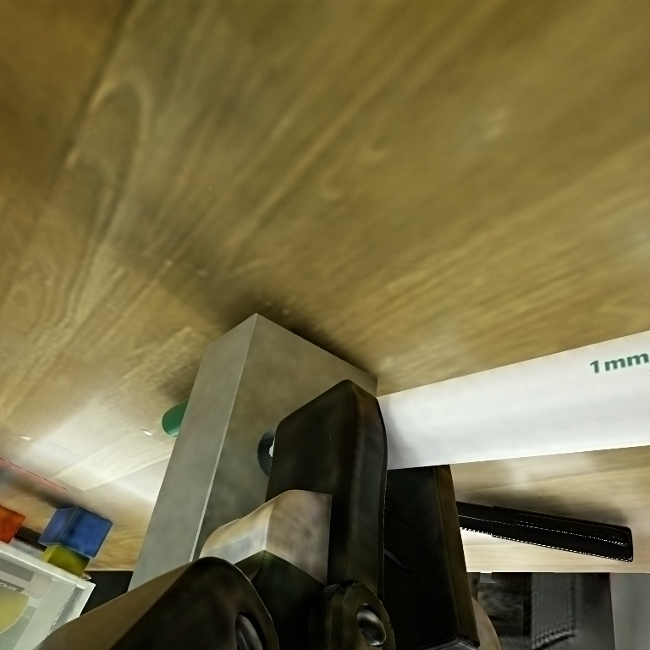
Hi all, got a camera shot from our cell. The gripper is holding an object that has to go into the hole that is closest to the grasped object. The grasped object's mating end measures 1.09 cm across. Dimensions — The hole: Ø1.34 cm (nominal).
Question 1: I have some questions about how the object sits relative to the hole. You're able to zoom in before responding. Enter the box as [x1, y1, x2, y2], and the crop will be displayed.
[190, 400, 320, 530]
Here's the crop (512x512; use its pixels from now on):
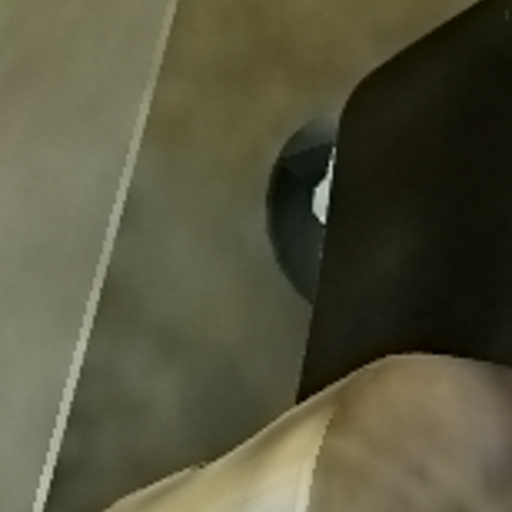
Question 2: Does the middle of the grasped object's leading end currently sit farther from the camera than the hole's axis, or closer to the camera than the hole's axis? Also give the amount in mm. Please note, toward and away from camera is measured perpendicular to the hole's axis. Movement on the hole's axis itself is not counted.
4 mm closer
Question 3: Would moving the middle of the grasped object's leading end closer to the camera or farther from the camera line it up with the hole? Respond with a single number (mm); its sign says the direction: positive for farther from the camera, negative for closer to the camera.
4
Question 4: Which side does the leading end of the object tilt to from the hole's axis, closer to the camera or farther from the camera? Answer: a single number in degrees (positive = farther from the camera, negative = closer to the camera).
-2
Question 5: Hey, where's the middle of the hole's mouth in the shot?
[352, 214]
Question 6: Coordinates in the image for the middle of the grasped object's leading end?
[323, 203]
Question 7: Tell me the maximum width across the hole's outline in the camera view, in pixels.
210
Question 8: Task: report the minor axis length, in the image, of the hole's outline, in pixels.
166
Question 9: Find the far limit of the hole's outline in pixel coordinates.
[430, 191]
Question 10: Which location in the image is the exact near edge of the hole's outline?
[269, 239]
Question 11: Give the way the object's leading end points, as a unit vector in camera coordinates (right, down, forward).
[-0.67, 0.28, 0.69]
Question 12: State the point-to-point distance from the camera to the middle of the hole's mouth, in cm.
13.3 cm
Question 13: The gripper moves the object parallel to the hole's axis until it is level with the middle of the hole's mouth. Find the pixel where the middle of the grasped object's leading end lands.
[302, 209]
